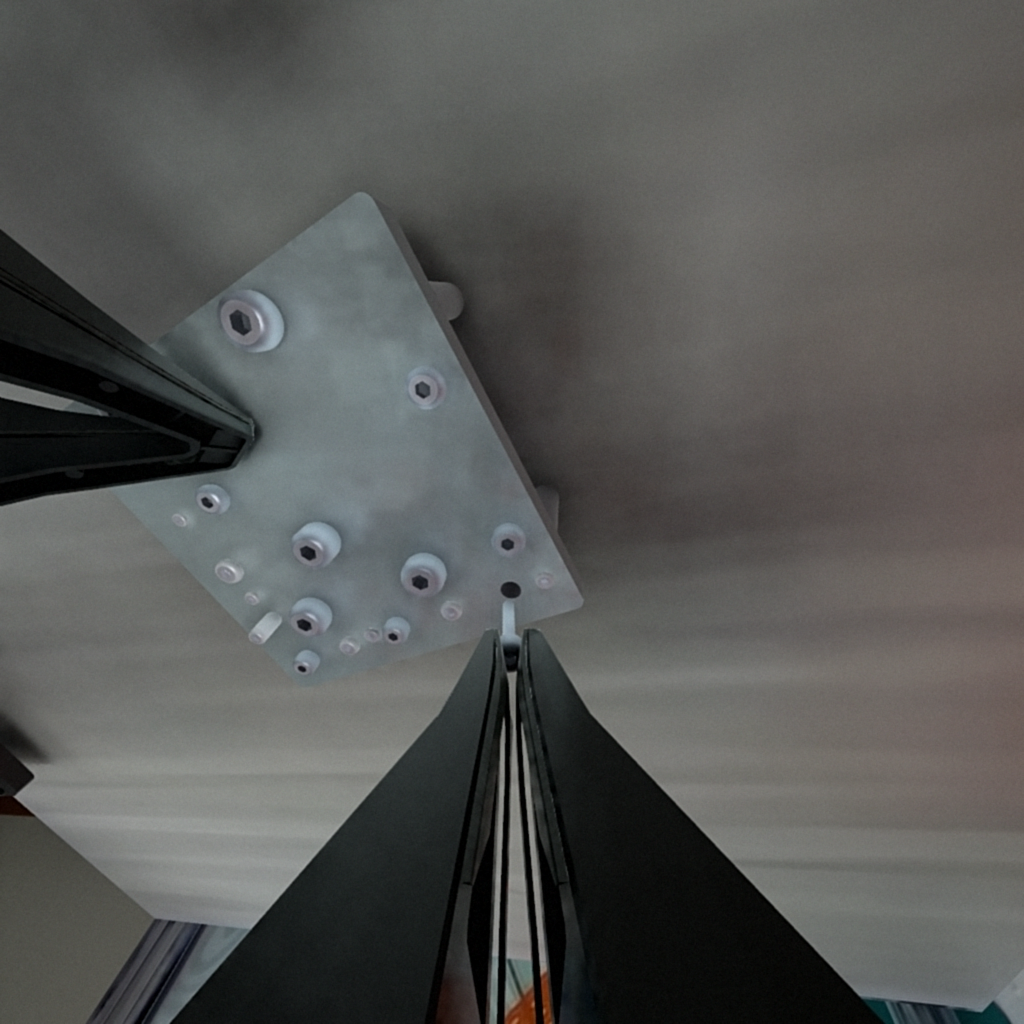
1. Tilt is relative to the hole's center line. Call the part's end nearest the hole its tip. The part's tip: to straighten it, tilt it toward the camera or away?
Toward, by 14°.
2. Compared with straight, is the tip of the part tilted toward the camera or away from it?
The tip is tilted 14° away from the camera.
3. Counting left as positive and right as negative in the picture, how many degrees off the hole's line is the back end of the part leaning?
-6°
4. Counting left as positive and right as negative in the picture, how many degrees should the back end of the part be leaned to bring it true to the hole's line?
6°
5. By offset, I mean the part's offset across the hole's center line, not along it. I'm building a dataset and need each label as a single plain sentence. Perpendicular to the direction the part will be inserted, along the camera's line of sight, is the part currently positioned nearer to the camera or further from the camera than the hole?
It is positioned further from the camera.
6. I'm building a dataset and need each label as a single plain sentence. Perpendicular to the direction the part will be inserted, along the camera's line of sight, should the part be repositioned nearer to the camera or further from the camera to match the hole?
It should be repositioned nearer to the camera.
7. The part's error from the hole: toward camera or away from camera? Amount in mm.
Away from camera, 2.8 mm.
